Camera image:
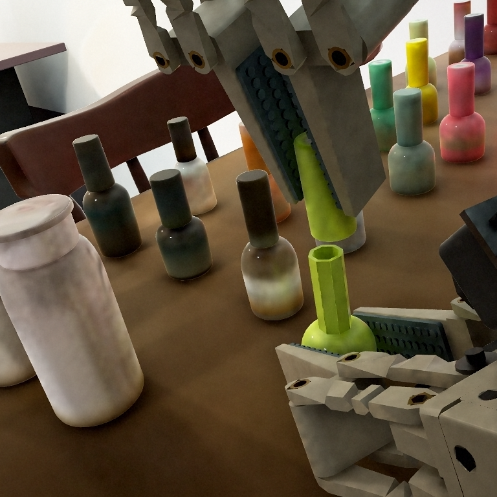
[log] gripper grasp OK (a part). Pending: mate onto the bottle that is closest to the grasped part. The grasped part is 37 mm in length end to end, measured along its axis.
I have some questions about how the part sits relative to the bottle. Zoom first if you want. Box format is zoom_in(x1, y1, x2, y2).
zoom_in(260, 170, 390, 300)
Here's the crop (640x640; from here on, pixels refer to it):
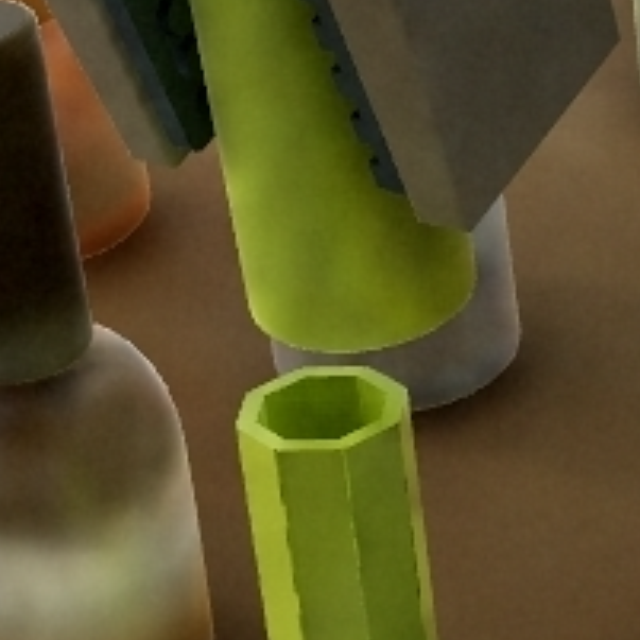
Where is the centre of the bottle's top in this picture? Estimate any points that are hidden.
[321, 407]
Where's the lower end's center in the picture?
[363, 298]
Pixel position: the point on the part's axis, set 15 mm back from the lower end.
[334, 117]
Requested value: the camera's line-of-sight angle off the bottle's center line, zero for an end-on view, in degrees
60°
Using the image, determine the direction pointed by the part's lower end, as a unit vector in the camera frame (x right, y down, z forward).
[0.21, 0.84, 0.49]
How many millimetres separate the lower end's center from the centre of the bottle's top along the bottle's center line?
6.4 mm
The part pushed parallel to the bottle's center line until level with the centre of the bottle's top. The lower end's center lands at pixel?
[373, 372]
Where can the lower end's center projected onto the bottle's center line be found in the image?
[309, 332]
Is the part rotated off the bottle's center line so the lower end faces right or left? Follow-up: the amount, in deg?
Right, 1°
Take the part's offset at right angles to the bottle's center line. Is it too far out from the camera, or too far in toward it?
Too far out from the camera, 4.0 mm.
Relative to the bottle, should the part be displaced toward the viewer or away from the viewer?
Toward the viewer
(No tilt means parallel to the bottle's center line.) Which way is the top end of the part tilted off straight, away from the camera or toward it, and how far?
Toward the camera, 2 degrees
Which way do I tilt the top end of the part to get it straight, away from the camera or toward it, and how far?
Away from the camera, 2 degrees
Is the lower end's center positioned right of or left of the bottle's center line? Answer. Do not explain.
Right
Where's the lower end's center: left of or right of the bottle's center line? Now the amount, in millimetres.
Right, 4.2 mm
